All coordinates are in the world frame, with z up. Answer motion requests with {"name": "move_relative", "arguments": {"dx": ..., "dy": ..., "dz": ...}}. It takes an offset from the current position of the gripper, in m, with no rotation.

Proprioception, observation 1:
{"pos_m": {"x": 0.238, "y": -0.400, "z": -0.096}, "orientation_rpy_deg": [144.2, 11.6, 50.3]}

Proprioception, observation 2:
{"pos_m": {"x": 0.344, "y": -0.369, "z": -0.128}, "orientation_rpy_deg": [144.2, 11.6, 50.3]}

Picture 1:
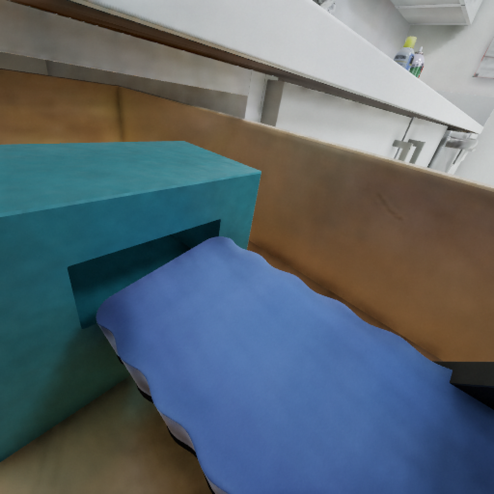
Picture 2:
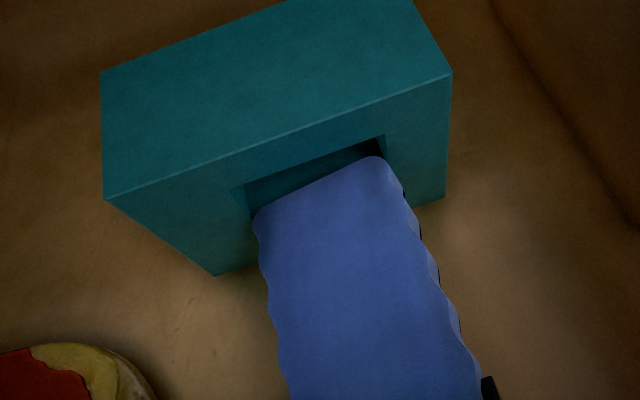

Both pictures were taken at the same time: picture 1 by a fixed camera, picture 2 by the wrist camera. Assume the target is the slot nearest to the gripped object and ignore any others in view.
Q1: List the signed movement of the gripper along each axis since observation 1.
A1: {"x": 0.106, "y": 0.031, "z": -0.032}
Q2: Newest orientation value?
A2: [144.2, 11.6, 50.3]
